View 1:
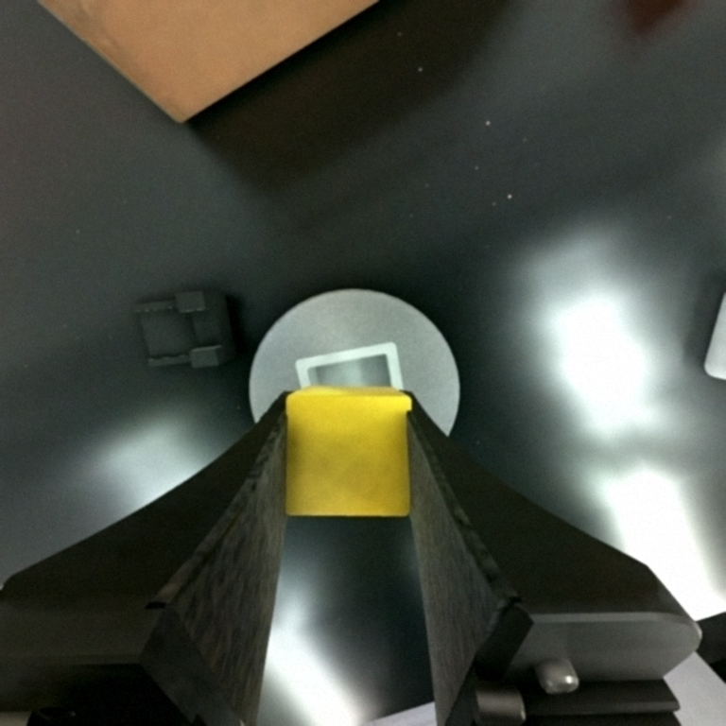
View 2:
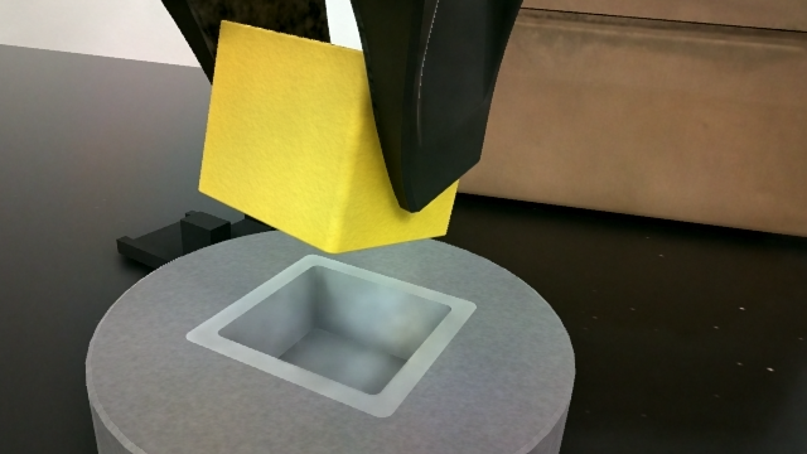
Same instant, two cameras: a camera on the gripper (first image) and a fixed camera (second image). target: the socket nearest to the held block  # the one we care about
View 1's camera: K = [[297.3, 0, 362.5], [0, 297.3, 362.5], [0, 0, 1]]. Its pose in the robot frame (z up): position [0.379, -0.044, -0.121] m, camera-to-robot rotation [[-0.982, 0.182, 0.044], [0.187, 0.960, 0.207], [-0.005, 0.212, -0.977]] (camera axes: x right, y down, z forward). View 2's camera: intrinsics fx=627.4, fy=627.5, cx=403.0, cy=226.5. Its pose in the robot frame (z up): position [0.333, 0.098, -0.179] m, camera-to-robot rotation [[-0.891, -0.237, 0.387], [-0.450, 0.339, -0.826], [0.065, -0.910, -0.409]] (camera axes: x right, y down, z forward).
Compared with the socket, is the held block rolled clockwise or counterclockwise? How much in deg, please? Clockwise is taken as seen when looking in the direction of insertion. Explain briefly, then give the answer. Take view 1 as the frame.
Across its leading end, its midline runs from (304, 430) to (396, 431)
Matched to the socket, that would run from (305, 439) to (395, 421)
So it's rolled about 12° clockwise
=> clockwise, 12°
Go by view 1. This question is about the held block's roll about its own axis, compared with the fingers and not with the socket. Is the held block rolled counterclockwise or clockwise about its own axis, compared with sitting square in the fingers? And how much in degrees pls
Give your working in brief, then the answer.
Across its leading end, its midline runs from (304, 430) to (396, 431)
Square in the fingers, that would run from (304, 431) to (396, 430)
So it's rolled about 1° clockwise
=> clockwise, 1°
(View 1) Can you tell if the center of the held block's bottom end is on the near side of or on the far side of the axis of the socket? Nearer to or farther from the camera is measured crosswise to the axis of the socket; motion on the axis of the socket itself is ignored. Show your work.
View 1: leading end at (350, 430), socket at (354, 397)
View 2: leading end at (325, 213), socket at (340, 319)
Let g be the gap along the axis, d the offset away from view 1's camera, and s the offset to the right in view 1
s ≈ 0.0 mm
In view 1 it looks 12.8 mm out along the axis: 0.33 g + 0.95 d = 12.8
In view 2 it looks 20.1 mm out along the axis: 0.84 g - 0.36 d - 0.4 s = 20.1
Solving: g = 25.9 mm, d = 4.5 mm
=> far side
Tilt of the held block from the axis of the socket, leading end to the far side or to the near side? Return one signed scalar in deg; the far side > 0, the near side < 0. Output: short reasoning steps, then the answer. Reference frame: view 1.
If it were straight, the held block would be seen about 25° from end-on
It's seen about 13° from end-on
Its rear end leans 25 - 13 = 12° to the near side, so its leading end points to the far side
=> 12
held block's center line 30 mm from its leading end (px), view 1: (348, 454)
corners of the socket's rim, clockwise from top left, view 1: (306, 367), (386, 352), (399, 426), (323, 439)
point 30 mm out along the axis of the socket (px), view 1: (351, 423)
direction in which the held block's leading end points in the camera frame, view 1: [-0.02, 0.00, 1.00]
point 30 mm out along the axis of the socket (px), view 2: (344, 188)
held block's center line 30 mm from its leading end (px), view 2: (356, 55)
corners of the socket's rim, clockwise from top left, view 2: (213, 333), (315, 264), (454, 307), (376, 397)
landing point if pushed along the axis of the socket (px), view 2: (324, 327)
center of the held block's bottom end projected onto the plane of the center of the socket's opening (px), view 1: (353, 406)
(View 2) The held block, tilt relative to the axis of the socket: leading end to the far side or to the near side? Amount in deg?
near side, 8°
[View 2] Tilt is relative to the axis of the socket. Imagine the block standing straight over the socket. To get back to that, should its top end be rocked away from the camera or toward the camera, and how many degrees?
Toward the camera, 8 degrees.
